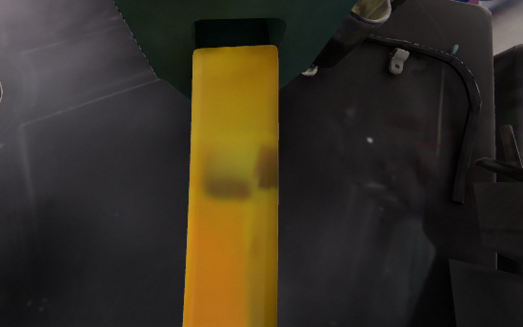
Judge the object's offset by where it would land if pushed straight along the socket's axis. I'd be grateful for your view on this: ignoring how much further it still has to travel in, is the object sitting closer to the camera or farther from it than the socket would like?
farther
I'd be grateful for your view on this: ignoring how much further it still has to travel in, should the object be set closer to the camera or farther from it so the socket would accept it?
closer
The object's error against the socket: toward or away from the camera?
Away
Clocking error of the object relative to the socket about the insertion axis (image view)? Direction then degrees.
CCW 8 deg
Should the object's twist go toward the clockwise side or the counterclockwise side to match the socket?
clockwise
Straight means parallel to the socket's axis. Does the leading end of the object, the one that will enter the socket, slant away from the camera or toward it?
toward
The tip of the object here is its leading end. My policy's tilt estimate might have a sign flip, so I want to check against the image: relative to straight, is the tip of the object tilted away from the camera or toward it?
The tip is tilted toward the camera.
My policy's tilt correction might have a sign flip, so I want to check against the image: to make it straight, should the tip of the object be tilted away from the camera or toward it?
The tip should be tilted away from the camera.
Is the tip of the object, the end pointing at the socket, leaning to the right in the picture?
Yes
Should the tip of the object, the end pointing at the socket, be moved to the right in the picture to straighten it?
No
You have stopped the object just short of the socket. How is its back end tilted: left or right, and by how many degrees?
Left, 9°
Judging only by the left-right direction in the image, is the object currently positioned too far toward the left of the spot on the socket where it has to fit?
Yes
